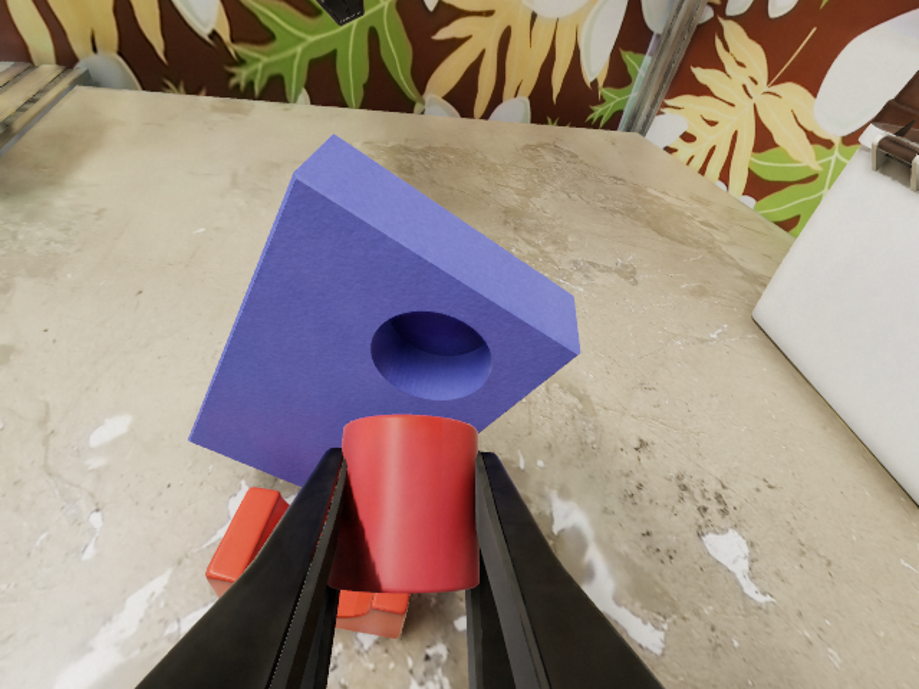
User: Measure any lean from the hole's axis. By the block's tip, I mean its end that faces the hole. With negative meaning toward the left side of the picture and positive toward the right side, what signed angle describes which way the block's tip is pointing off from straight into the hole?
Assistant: -11°
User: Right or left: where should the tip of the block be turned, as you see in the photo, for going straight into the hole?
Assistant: right
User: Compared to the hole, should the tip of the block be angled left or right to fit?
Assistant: Right.
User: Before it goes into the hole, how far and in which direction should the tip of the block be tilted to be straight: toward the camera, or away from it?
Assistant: 23° away from the camera
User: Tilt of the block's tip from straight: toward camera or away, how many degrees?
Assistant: Toward, 23°
